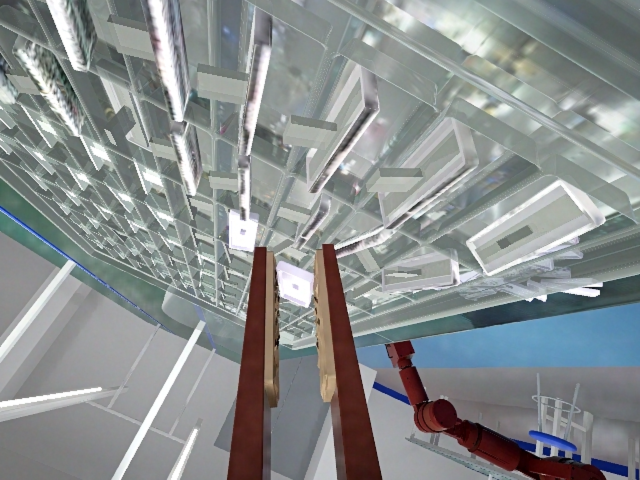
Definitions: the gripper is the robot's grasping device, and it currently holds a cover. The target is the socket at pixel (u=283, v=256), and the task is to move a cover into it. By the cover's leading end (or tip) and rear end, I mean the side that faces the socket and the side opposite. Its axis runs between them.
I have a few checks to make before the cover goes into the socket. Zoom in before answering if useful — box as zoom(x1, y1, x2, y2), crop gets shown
zoom(200, 50, 520, 370)
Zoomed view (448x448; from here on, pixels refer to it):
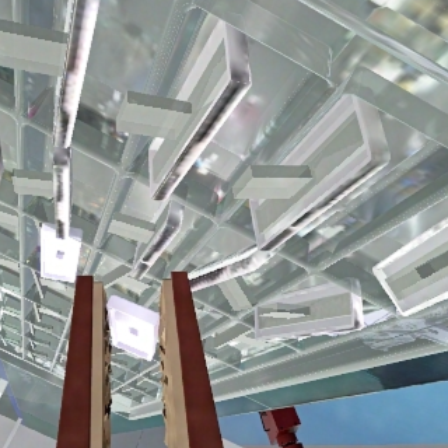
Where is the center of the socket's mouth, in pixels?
x=117, y=288
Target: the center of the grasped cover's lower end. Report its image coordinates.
x=136, y=325
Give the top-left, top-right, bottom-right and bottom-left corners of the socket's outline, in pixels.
x=96, y=251, x=162, y=284, x=133, y=317, x=81, y=291
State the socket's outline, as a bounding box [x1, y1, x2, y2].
[81, 251, 162, 317]
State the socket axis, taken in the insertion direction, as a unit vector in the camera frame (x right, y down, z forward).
[0.37, -0.83, 0.41]
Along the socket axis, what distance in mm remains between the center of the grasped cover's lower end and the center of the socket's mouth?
18 mm
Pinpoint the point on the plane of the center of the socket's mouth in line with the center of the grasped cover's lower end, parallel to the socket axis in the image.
x=162, y=267
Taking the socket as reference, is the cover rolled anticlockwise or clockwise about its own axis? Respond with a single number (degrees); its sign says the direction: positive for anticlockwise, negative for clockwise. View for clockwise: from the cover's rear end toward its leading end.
12
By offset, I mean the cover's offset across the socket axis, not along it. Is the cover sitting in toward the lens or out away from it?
in
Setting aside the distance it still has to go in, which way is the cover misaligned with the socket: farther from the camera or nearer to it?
Nearer
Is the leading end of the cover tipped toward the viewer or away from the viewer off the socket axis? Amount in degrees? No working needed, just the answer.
toward, 2°
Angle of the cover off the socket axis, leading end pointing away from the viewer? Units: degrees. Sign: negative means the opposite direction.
-2
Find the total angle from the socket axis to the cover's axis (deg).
2°
